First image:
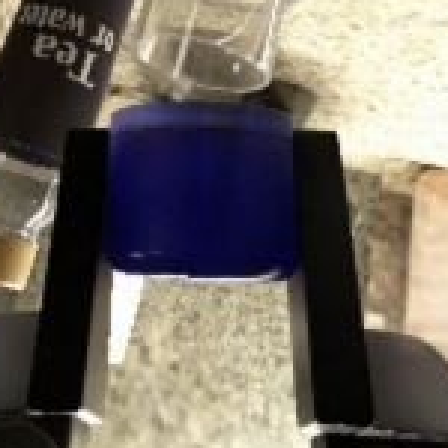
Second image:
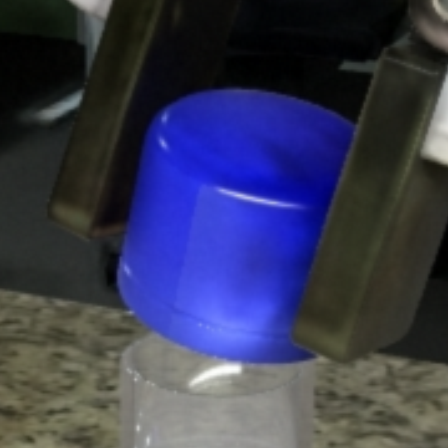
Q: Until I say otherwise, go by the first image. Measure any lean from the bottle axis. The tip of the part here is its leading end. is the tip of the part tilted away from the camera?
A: no

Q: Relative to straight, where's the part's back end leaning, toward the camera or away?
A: It's leaning away from the camera.

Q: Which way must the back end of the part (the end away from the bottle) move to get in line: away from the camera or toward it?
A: Toward it

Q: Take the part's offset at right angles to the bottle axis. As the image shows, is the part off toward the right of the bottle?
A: Yes

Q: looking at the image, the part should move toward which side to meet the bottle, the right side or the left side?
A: the left side

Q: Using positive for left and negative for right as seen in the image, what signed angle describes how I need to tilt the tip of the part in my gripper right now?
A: -13°
